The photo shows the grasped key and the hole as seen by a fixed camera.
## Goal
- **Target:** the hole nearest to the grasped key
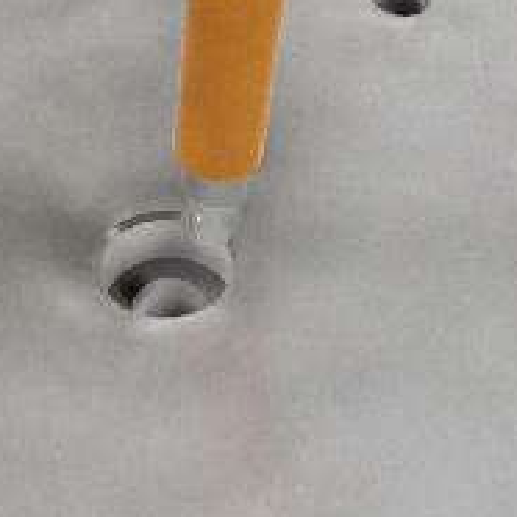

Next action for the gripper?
Swing the grasped key's tail end 5 degrees left and 2 degrees closer to the camera, pivoting on its lower end. Shift the grasped key 3.8 mm left and 2.4 mm closer to the camera. Then slide it straight in.
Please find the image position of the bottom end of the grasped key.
x=208, y=233
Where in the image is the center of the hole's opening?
x=166, y=263
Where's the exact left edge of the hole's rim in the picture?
x=98, y=264
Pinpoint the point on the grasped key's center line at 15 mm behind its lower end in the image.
x=221, y=123
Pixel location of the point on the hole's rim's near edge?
x=168, y=313
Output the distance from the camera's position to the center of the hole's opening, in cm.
15.3 cm
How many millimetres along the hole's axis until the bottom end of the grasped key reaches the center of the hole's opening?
1.4 mm
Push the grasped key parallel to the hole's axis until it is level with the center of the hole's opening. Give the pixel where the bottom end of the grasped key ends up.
x=208, y=242
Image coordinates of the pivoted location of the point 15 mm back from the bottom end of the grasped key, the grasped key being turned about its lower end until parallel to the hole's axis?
x=206, y=128
